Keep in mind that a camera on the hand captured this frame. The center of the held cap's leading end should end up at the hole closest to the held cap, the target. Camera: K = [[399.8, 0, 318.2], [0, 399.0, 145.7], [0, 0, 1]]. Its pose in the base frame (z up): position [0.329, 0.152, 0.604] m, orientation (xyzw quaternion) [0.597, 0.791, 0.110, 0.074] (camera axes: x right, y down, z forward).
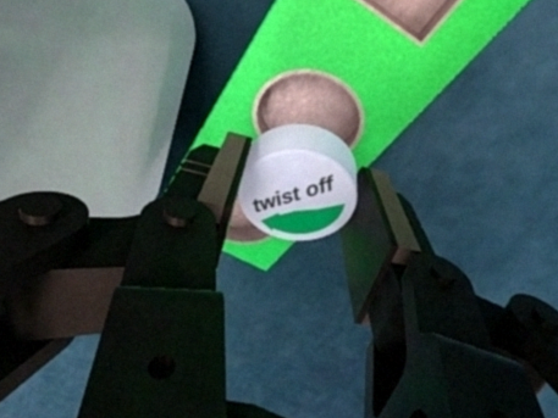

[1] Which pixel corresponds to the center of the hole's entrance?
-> [307, 121]
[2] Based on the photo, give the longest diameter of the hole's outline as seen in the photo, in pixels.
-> 104 px
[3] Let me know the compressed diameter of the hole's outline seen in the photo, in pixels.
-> 87 px
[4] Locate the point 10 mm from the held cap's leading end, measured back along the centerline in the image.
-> [298, 194]
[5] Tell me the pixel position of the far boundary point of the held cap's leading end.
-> [291, 212]
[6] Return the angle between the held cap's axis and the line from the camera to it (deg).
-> 38°
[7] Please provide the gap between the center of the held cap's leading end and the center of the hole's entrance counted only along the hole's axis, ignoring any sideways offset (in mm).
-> 22.6 mm
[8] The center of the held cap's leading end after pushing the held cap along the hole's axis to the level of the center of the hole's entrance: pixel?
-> [308, 130]
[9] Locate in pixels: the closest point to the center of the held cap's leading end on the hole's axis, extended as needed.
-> [299, 162]
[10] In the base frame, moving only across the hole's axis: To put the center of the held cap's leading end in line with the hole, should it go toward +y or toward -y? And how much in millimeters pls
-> -y, 0.9 mm
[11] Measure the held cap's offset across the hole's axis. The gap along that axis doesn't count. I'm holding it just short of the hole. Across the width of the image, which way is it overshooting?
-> To the right.
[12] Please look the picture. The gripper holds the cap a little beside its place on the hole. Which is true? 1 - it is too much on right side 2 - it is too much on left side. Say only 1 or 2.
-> 1
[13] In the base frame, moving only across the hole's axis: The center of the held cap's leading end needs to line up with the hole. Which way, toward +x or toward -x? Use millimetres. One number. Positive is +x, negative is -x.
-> -3.3
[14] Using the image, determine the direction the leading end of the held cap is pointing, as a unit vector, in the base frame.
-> [-0.31, -0.07, -0.95]
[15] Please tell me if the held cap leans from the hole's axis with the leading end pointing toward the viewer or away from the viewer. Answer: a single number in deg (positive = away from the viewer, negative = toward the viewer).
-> 3
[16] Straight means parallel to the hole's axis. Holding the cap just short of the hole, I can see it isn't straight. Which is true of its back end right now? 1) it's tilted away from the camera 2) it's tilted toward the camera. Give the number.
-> 2
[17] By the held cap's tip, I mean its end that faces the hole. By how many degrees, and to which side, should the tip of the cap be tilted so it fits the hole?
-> 4° to the right
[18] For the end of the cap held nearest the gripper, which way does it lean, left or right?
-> right
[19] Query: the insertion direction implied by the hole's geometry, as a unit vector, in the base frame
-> [-0.36, 0.00, -0.93]
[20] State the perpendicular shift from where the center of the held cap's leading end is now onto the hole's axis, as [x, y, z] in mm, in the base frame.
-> [-3.3, -0.9, 1.3]
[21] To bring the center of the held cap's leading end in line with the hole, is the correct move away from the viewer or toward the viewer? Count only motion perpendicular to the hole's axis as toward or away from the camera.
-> toward
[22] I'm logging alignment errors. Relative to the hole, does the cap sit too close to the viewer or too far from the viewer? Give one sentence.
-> It sits too far from the viewer.
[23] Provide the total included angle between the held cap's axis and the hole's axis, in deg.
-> 5°
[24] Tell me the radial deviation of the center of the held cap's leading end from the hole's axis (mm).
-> 3.6 mm
